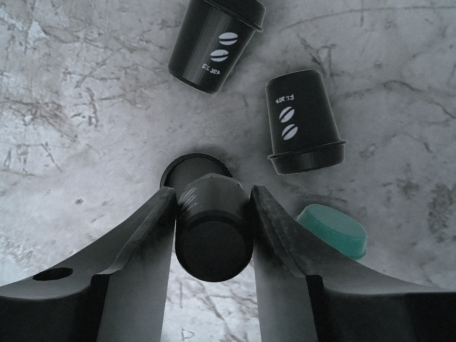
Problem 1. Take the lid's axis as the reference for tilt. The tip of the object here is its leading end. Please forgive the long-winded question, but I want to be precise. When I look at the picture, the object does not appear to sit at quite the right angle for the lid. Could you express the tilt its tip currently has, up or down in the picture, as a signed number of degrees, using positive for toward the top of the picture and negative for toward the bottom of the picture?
+2.8°
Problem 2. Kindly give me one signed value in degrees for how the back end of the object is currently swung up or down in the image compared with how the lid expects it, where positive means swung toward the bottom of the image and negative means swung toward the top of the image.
+2.8°
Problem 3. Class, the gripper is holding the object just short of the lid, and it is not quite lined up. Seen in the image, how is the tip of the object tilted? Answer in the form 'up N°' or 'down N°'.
up 2.8°
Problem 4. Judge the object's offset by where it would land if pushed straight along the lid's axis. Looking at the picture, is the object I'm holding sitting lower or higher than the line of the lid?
lower
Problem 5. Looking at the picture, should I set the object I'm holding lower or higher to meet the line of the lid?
higher
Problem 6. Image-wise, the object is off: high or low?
Low
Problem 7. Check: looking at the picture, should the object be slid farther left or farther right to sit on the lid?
Farther left
